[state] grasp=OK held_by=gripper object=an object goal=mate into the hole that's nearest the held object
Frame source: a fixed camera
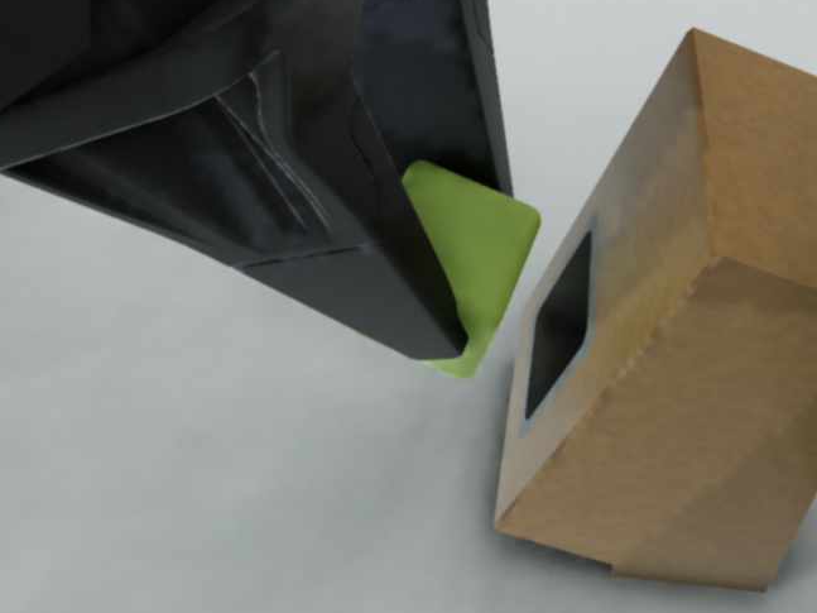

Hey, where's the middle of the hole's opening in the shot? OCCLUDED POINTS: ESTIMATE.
(558, 324)
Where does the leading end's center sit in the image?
(508, 300)
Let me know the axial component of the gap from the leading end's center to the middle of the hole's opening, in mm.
10.0
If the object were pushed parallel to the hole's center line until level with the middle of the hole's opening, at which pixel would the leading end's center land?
(558, 317)
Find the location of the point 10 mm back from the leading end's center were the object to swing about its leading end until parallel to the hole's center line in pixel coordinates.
(457, 282)
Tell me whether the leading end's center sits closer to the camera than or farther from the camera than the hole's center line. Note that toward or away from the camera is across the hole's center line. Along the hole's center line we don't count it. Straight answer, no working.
farther
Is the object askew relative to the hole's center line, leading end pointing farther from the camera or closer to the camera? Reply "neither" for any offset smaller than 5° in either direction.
closer
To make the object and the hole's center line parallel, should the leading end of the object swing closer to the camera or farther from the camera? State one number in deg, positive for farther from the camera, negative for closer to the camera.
9
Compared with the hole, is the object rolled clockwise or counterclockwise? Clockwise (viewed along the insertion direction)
clockwise
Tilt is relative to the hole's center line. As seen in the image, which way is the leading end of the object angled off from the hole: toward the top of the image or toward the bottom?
bottom
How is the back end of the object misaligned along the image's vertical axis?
Tilted up
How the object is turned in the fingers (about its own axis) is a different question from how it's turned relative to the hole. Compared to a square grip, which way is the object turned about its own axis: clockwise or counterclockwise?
clockwise
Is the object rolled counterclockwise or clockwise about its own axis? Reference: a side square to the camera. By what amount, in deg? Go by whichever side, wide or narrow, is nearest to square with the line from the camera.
31° counterclockwise
